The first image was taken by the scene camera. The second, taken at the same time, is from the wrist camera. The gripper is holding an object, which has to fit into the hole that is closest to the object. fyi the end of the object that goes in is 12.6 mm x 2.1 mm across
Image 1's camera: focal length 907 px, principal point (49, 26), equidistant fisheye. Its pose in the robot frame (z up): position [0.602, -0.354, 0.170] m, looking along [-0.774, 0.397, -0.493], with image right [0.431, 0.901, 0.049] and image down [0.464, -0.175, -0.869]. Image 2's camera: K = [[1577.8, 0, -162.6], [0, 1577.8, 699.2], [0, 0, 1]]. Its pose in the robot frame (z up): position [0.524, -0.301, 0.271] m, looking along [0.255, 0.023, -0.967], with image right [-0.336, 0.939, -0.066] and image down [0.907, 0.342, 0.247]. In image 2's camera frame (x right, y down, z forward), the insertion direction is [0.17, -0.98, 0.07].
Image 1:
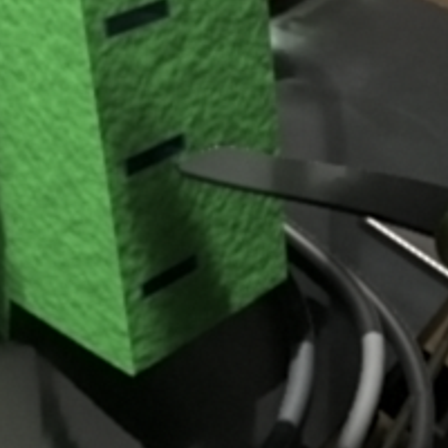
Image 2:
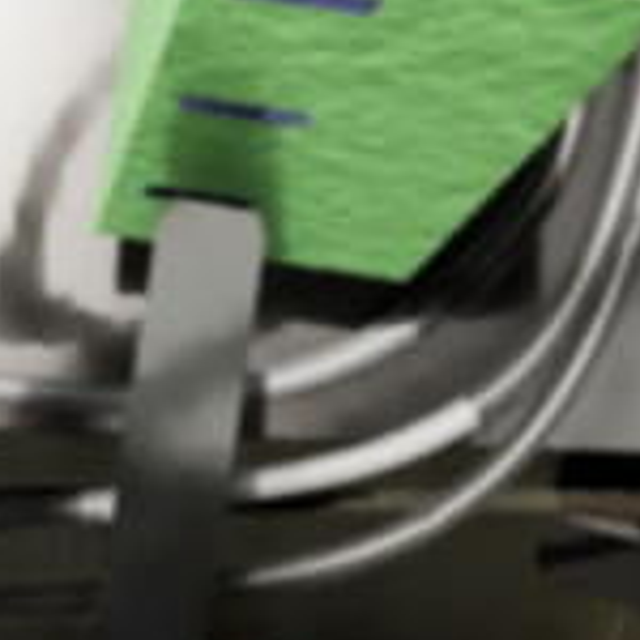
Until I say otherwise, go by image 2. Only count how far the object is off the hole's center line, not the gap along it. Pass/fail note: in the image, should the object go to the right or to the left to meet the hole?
To the right
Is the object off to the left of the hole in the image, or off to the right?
It's off to the left.
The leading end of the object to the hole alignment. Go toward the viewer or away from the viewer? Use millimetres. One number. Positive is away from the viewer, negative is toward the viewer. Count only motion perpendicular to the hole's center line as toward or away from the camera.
3.9
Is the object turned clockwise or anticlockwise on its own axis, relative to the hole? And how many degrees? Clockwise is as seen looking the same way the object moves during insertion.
2° clockwise
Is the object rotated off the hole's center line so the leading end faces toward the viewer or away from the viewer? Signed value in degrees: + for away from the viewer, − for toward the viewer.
3
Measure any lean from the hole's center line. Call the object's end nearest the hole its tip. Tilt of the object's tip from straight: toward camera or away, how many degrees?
Away, 3°
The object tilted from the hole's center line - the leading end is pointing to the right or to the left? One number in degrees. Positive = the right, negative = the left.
0
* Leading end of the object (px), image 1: (196, 157)
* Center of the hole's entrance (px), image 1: (155, 154)
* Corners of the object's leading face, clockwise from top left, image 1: (171, 164), (219, 143), (219, 150), (172, 171)
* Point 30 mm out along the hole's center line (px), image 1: (277, 195)
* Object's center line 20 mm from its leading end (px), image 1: (283, 180)
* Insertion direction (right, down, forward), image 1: [-0.58, -0.12, 0.81]
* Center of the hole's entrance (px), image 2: (244, 111)
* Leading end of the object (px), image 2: (216, 205)
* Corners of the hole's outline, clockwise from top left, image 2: (189, 96), (306, 114), (298, 126), (183, 109)
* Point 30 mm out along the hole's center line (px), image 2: (206, 354)
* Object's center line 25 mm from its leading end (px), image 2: (182, 409)
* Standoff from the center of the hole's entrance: 13.5 mm
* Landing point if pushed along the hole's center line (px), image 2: (233, 94)
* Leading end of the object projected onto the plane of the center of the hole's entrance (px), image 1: (144, 140)
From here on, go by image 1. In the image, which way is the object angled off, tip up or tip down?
Tip down
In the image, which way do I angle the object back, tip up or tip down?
Tip up
